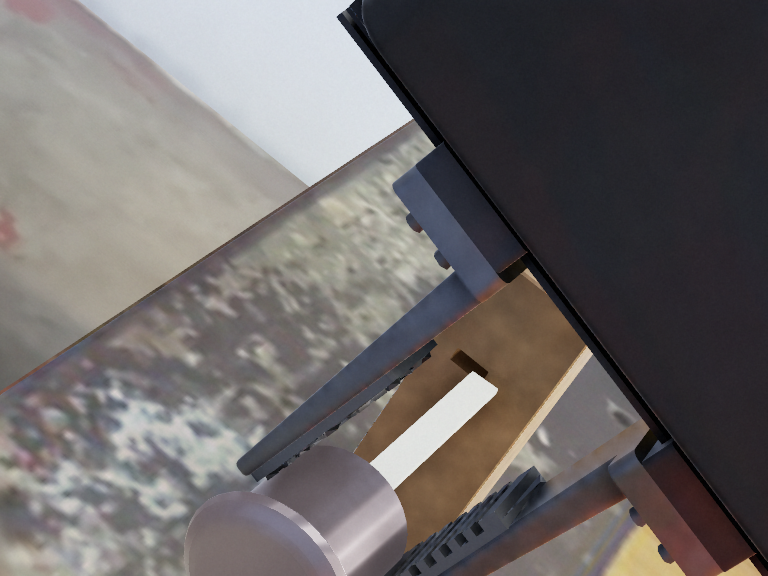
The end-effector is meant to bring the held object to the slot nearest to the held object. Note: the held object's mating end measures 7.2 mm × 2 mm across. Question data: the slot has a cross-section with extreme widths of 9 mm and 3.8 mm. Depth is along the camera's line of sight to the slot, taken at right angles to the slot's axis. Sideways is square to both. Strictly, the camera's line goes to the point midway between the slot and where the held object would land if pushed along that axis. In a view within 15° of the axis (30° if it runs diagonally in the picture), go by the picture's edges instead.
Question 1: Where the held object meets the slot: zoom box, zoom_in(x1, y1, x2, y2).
zoom_in(410, 310, 550, 450)
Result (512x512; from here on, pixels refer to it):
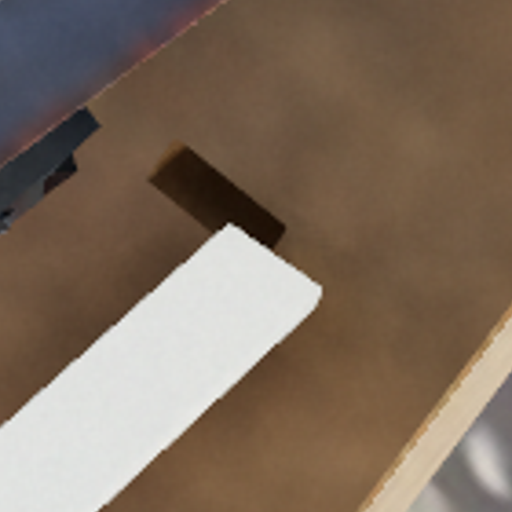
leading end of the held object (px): (271, 265)
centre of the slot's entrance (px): (216, 203)
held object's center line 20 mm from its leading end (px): (114, 409)
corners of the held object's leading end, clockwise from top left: (229, 220), (325, 287), (312, 310), (218, 244)
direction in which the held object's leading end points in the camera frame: [0.50, -0.39, 0.77]
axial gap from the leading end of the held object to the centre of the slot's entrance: 3.1 mm
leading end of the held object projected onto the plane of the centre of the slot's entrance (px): (290, 247)
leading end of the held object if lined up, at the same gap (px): (197, 221)

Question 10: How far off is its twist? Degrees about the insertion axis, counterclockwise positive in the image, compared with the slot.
+6

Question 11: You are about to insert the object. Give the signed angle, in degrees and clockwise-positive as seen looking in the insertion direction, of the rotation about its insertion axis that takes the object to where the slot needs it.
+6°

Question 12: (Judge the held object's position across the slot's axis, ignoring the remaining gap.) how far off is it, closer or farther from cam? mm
closer, 1.7 mm

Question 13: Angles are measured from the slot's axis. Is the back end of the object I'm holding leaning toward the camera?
No.

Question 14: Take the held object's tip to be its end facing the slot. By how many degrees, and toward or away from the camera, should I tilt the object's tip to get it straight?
7 degrees, away from the camera.

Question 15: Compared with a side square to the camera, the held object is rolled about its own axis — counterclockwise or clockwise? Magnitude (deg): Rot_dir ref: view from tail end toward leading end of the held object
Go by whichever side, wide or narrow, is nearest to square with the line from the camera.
16° counterclockwise

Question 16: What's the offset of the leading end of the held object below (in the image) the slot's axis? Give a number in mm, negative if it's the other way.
5.1

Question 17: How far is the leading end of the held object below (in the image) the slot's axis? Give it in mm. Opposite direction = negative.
5.1
